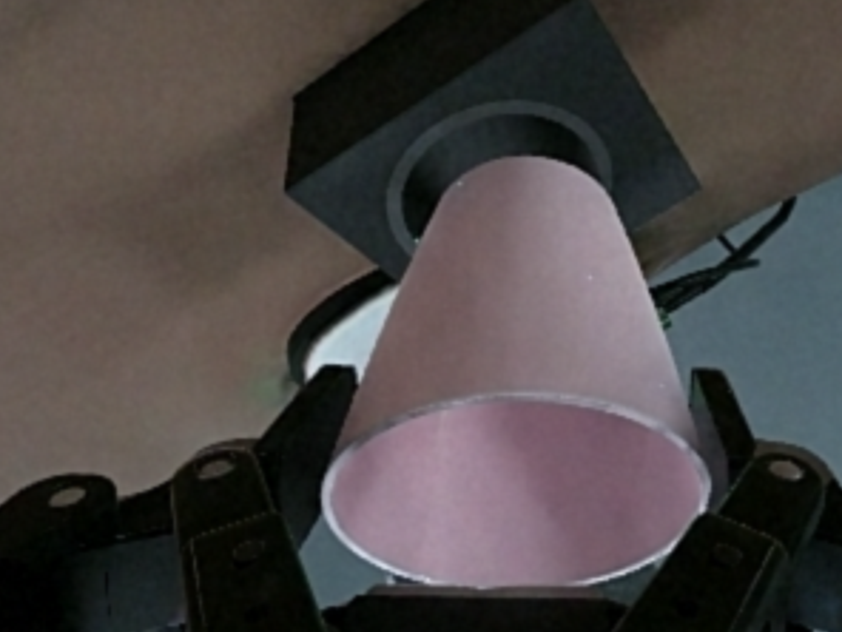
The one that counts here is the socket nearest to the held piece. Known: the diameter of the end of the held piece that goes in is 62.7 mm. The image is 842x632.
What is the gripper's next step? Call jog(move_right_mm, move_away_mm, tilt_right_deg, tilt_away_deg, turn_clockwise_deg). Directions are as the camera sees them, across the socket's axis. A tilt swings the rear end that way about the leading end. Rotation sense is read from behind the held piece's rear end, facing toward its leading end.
jog(-4.4, 3.0, 13, 3, 0)
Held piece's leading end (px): (526,225)
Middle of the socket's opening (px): (504,199)
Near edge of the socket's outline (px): (478,118)
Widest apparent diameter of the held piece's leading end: 178 px
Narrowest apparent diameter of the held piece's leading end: 134 px
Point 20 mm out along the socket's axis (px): (516,240)
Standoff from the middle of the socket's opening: 18.2 mm
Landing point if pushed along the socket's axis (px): (515,188)
